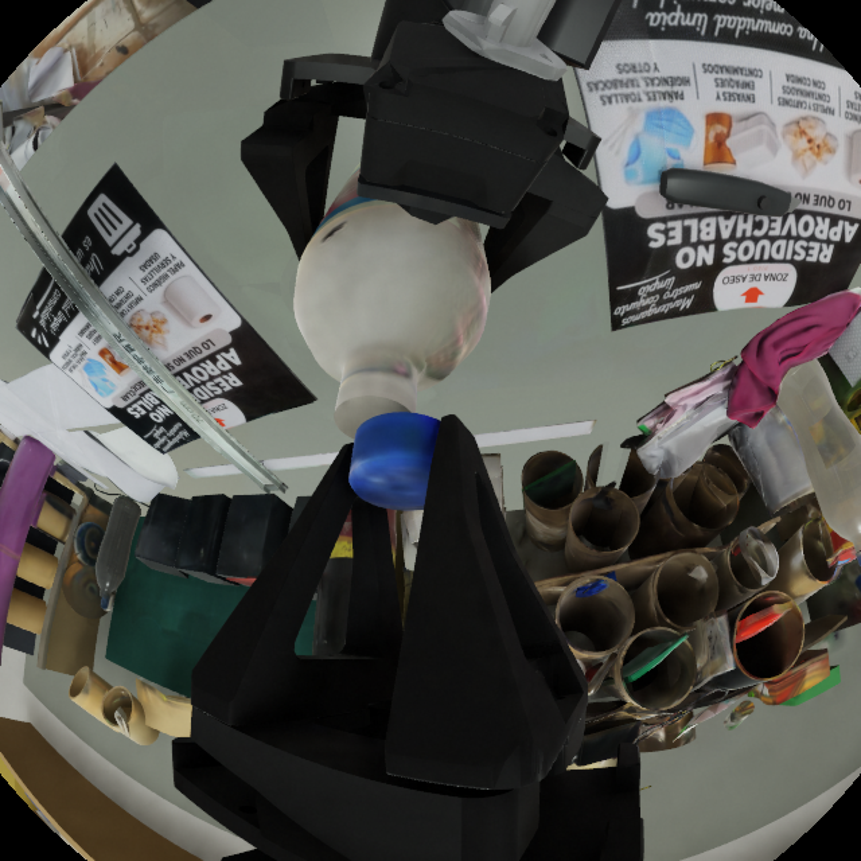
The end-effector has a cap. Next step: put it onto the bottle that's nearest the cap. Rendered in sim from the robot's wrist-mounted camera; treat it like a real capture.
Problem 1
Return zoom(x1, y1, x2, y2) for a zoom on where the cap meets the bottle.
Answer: zoom(310, 360, 540, 590)
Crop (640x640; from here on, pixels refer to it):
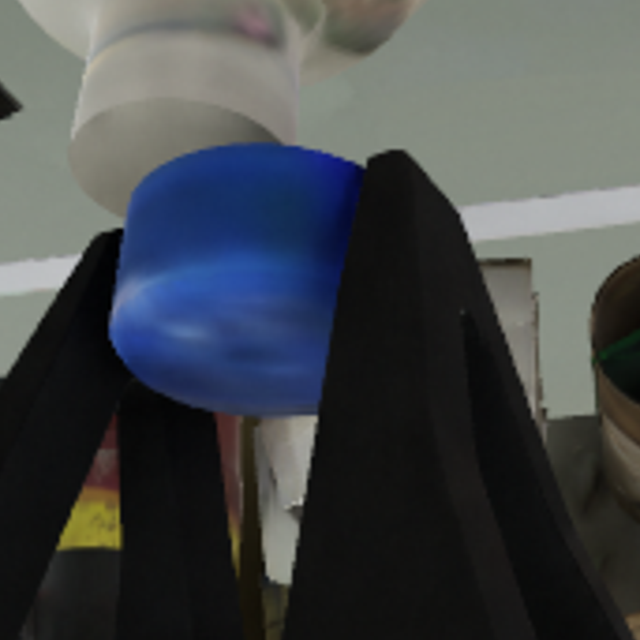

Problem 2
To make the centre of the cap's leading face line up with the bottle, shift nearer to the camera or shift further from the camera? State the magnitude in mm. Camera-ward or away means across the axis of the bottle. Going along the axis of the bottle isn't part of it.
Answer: Further, 3.0 mm

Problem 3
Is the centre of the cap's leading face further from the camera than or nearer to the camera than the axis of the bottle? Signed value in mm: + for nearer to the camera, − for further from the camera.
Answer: 3.0

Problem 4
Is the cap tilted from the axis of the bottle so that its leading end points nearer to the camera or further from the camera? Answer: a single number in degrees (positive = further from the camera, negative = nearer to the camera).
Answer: -1

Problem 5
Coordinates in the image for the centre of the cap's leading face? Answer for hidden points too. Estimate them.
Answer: (268, 227)

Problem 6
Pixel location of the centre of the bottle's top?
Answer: (180, 171)

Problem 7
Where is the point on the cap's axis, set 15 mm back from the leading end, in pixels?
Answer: (260, 365)

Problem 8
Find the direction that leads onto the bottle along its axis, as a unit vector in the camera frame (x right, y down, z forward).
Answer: [0.01, -0.82, 0.57]

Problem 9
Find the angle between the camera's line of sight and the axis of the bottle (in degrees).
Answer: 55°

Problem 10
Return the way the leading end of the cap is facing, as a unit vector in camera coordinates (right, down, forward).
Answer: [0.02, -0.83, 0.55]

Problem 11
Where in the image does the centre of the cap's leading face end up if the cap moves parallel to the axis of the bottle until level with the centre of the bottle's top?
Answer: (272, 163)
